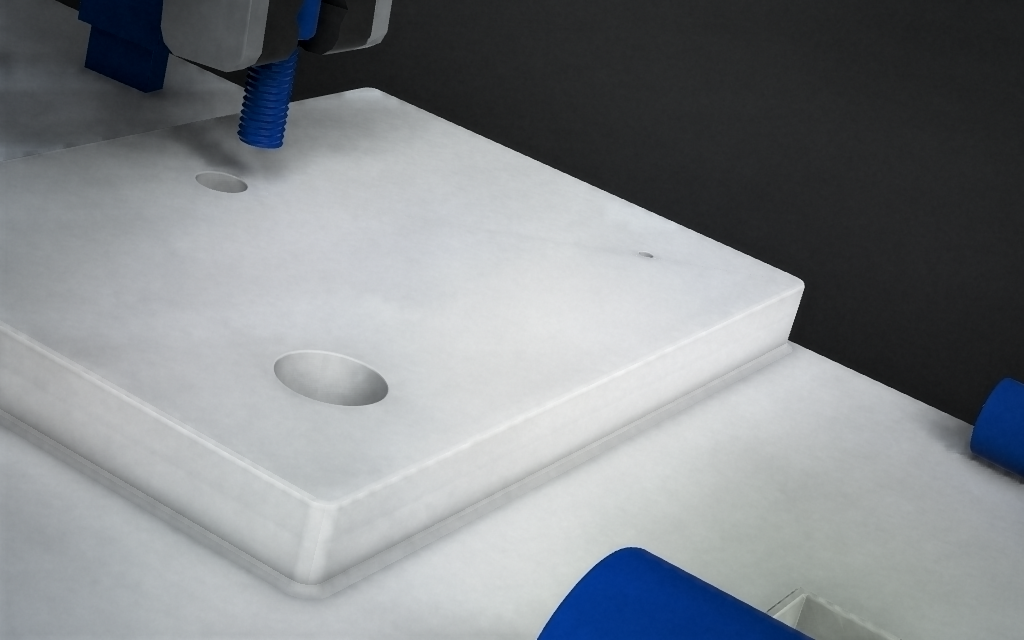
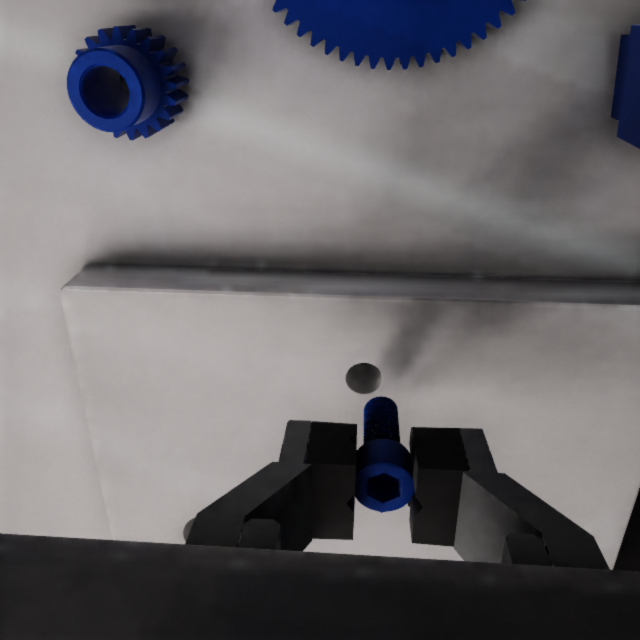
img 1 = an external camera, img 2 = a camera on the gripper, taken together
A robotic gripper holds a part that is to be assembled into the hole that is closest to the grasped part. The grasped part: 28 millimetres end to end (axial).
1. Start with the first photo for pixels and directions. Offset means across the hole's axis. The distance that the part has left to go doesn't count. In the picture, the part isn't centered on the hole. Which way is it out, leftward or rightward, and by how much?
Rightward, 5.0 mm
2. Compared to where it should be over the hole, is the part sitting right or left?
right
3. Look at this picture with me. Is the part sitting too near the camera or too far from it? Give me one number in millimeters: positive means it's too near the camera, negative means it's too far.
-1.5 mm
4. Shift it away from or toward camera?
Toward
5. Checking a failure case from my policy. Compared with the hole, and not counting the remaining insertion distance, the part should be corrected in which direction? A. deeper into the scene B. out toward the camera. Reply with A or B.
B
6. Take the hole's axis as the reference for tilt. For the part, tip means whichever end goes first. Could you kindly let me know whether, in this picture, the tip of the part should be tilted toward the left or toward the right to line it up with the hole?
The tip should be tilted toward the left.
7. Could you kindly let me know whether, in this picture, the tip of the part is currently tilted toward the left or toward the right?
The tip is tilted toward the right.
